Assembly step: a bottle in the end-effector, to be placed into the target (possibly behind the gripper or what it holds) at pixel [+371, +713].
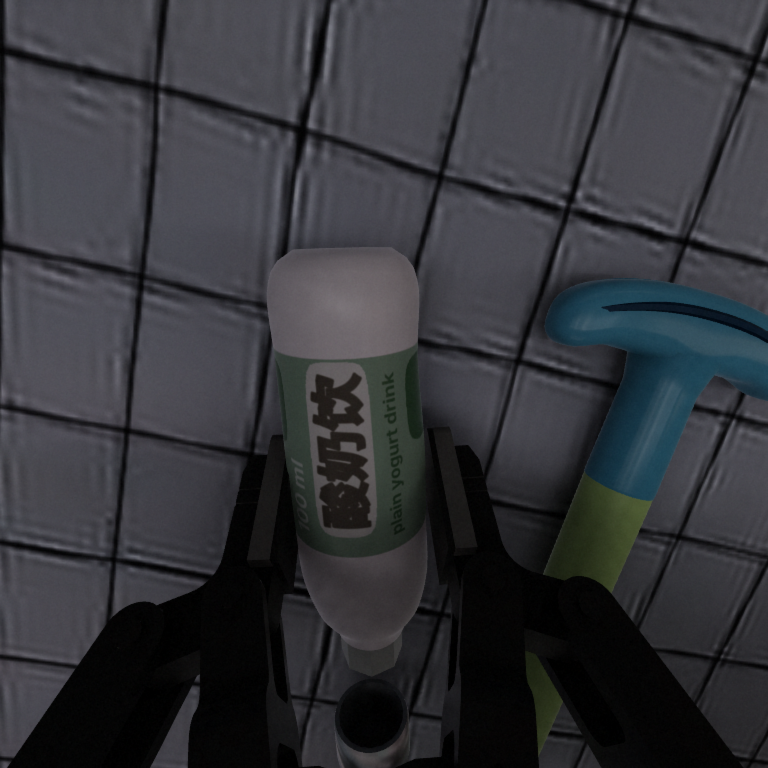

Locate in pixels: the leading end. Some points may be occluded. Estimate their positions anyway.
(372, 646)
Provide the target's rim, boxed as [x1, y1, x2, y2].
[339, 683, 403, 748]
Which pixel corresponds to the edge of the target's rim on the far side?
(368, 682)
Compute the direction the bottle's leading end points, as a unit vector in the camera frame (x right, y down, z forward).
[0.04, 0.95, 0.32]
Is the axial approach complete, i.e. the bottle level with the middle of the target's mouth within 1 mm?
no
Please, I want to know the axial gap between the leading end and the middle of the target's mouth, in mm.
22.3
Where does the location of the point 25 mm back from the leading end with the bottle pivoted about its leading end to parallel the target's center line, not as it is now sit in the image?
(366, 582)
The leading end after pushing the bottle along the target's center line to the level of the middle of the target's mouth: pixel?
(376, 699)
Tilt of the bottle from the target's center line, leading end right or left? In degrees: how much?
1° left
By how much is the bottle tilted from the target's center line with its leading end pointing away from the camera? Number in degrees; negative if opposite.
+5
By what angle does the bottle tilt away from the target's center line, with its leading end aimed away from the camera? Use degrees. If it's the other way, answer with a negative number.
+5
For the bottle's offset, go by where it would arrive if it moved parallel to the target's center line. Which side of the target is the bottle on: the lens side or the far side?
the far side
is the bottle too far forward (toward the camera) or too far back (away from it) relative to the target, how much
too far back, 4.3 mm
